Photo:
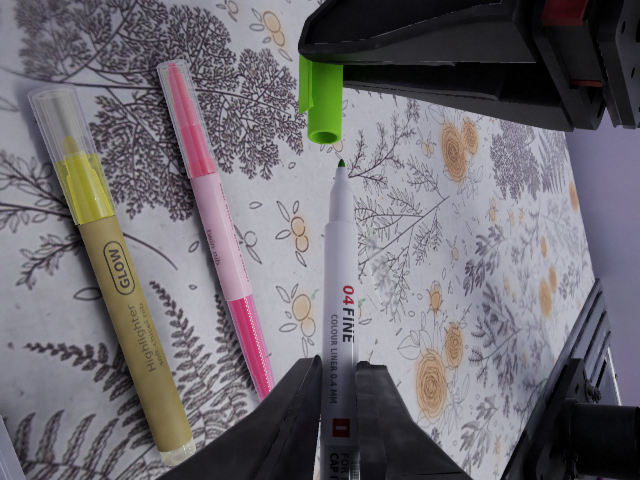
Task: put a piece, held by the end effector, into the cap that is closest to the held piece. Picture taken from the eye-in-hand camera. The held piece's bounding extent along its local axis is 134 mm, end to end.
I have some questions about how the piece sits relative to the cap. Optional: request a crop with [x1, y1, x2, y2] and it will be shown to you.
[270, 90, 430, 250]
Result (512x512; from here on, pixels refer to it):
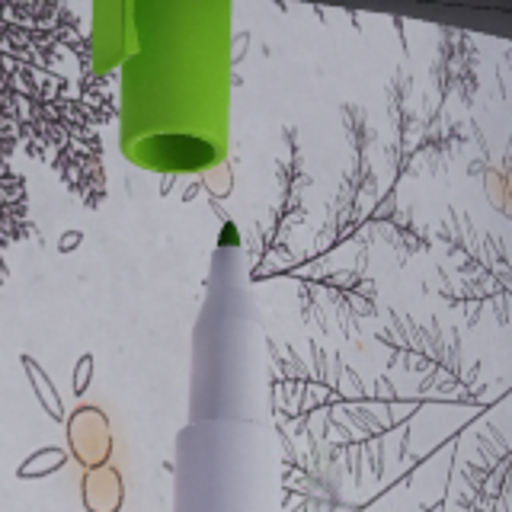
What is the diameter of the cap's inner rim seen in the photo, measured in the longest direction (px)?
82 px
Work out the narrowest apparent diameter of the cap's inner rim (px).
34 px
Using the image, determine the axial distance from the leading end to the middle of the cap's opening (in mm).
7 mm
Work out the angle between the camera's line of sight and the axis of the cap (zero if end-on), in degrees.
66°
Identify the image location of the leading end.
[229, 221]
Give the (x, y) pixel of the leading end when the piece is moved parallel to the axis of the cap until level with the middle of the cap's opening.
[230, 153]
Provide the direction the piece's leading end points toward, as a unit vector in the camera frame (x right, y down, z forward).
[0.02, -0.93, 0.35]
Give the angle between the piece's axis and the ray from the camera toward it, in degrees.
61°
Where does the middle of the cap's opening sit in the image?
[173, 151]
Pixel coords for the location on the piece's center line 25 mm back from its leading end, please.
[227, 452]
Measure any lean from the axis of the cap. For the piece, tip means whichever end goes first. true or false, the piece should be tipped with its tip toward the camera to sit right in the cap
true
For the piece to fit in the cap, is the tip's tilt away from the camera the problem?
Yes
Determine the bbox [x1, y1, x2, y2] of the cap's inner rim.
[132, 133, 215, 168]
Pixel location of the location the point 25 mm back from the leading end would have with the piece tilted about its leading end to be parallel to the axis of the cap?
[225, 462]
